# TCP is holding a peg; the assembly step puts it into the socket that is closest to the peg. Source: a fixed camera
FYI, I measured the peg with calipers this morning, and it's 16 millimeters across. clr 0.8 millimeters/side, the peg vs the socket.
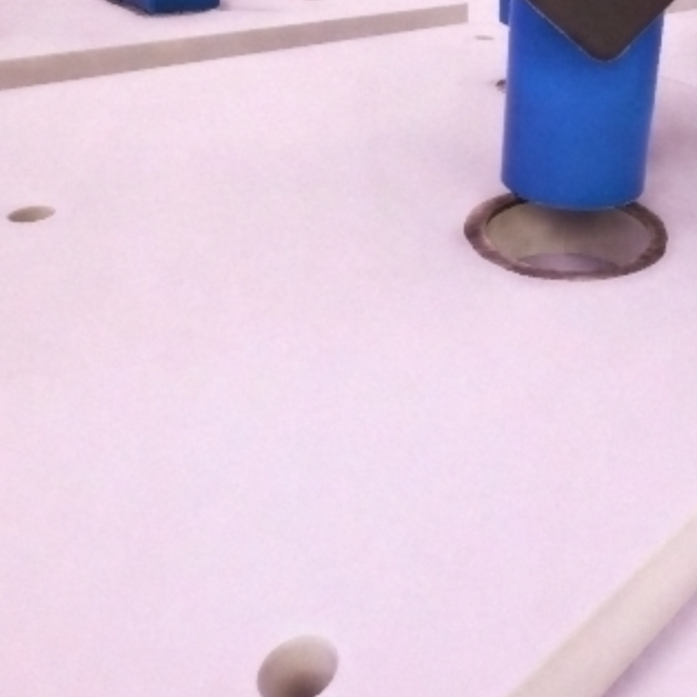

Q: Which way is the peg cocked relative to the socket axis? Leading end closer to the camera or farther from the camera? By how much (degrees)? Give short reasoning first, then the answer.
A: If it were straight, the peg would be seen about 66° from end-on
It's seen about 69° from end-on
Its rear end leans 69 - 66 = 3° farther from the camera, so its leading end points closer to the camera
Answer: 3° closer
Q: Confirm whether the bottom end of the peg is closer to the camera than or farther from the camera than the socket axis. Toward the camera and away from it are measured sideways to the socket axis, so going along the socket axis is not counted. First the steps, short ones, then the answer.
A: Leading end at (572, 184), socket at (569, 228)
Gap along the axis ≈ 2.9 mm
Pushed straight in, it lands at (571, 207)
Its miss has a component of 21.5 px farther from the camera
Scale that way ≈ 4.09 px/mm
Offset = 21.5 / 4.09 = 5.3 mm
Answer: farther
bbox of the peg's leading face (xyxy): [499, 159, 643, 212]
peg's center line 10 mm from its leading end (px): (580, 97)
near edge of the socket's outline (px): (566, 271)
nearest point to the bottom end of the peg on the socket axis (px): (570, 204)
